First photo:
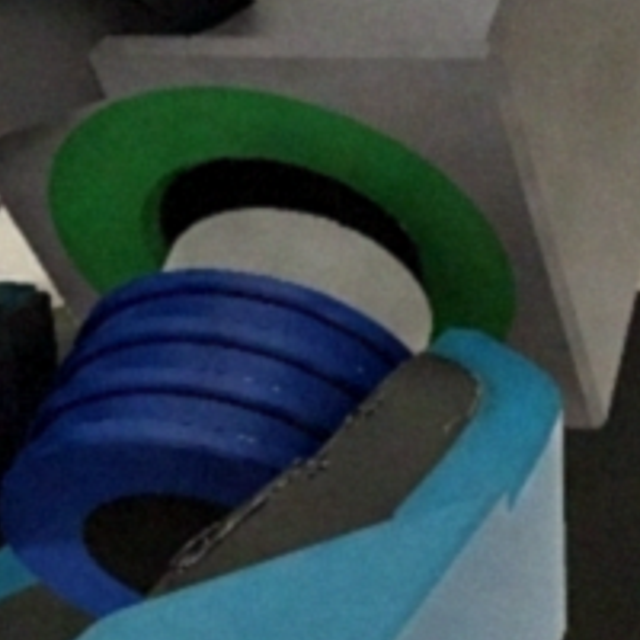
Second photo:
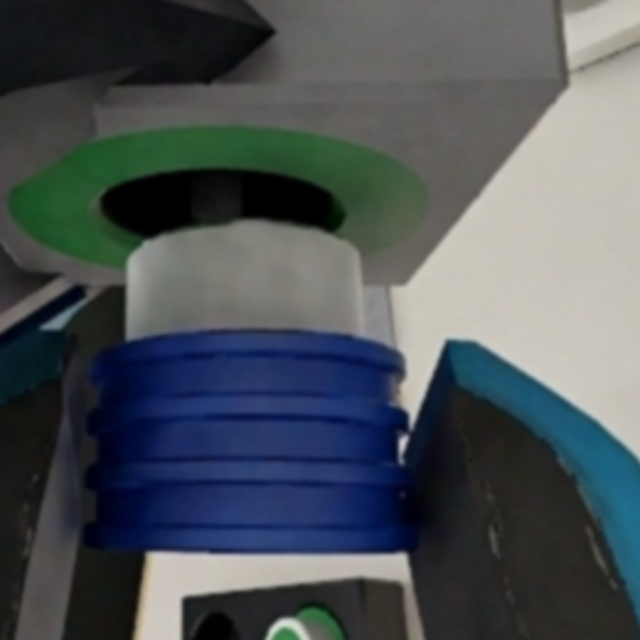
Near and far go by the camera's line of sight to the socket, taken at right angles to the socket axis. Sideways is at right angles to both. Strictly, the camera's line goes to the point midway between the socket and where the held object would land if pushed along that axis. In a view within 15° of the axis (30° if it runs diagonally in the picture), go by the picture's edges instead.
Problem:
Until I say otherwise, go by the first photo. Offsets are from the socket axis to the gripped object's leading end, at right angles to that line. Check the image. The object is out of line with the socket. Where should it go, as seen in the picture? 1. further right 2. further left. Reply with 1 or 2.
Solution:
2
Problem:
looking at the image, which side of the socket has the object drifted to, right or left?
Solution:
right
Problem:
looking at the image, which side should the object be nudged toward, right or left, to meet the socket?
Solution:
left
